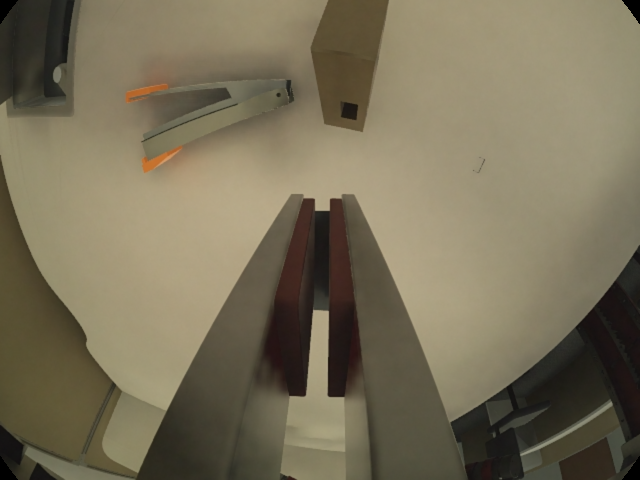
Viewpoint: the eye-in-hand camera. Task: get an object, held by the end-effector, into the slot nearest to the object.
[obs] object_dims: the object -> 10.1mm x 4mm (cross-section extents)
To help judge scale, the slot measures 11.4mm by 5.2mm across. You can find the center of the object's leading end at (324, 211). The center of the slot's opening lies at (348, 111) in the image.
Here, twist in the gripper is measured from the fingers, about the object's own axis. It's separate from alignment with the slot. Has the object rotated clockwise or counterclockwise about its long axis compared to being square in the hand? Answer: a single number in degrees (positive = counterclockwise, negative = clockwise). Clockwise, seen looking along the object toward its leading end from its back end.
+7

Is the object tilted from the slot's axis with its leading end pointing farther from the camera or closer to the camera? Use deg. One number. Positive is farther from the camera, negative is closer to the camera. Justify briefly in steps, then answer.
Leading end at (324, 211)
20 mm back along its center line: (324, 284)
If it were straight, that would be at (307, 282)
The difference has a component of 0.3 px farther from the camera
At about 0.73 px/mm, that's 0.3 / 0.73 = 0.4 mm
Its back end leans asin(0.4 / 20) = 1° that way, so its leading end points closer to the camera
Answer: -1

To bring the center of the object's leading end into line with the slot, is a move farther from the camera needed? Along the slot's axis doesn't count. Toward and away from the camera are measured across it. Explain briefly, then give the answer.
Leading end at (324, 211), slot at (348, 111)
Gap along the axis ≈ 32.7 mm
Pushed straight in, it lands at (350, 104)
Its miss has a component of 6.8 px closer to the camera
Scale that way ≈ 1.45 px/mm
Offset = 6.8 / 1.45 = 4.7 mm
Answer: Yes

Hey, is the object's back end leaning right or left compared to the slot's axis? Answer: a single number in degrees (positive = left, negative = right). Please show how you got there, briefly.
Leading end at (324, 211)
20 mm back along its center line: (324, 284)
If it were straight, that would be at (307, 282)
The difference has a component of 16.4 px right
At about 3.63 px/mm, that's 16.4 / 3.63 = 4.5 mm
Its back end leans asin(4.5 / 20) = 13° that way, so its leading end points left
Answer: -13

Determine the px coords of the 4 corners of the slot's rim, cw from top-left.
(340, 101), (358, 104), (356, 120), (340, 117)

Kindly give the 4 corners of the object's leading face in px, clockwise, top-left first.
(314, 210), (329, 210), (334, 212), (320, 212)

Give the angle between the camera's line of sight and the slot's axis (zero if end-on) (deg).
64°

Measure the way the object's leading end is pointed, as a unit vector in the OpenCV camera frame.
[0.01, -1.00, -0.06]

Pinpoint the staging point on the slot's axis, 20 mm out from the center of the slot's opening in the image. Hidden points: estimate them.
(334, 170)

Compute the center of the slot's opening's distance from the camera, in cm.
8.5 cm

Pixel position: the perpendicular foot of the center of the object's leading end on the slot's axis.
(324, 212)

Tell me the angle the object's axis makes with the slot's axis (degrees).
13°
